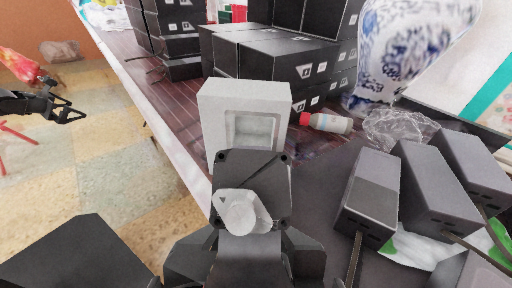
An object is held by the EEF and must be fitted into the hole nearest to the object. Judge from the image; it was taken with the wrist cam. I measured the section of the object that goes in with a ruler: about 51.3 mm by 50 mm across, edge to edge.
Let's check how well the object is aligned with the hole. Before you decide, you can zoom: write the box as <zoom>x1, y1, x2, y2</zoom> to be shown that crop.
<zoom>200, 80, 320, 200</zoom>
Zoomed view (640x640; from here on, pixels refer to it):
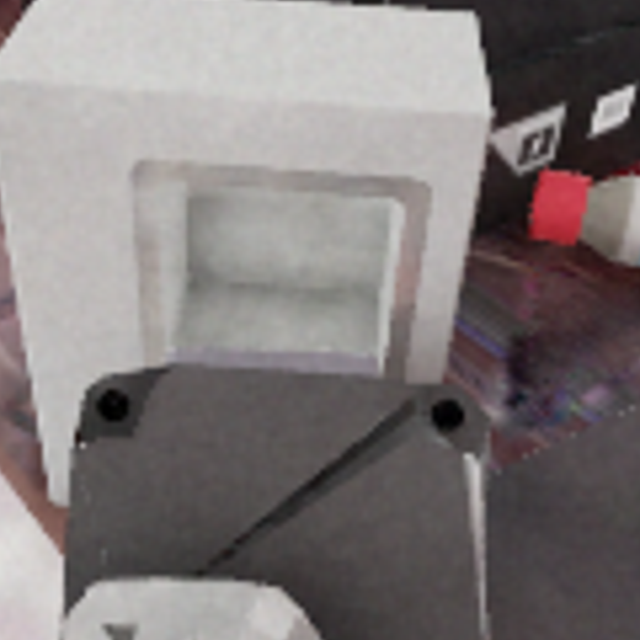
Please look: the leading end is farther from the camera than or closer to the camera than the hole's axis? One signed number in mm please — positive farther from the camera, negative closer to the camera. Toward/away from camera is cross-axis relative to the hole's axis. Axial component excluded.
33.0
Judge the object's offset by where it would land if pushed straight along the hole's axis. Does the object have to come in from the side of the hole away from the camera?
Yes
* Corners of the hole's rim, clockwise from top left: (155, 181), (406, 199), (381, 382), (165, 365)
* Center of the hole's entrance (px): (276, 288)
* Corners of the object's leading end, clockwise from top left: (167, 342), (379, 349), (360, 474), (175, 469)
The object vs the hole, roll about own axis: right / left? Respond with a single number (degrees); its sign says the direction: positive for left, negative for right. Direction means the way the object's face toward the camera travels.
0
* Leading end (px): (270, 413)
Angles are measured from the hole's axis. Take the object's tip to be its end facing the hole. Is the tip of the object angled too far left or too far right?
Too far left
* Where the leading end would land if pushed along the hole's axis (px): (273, 390)
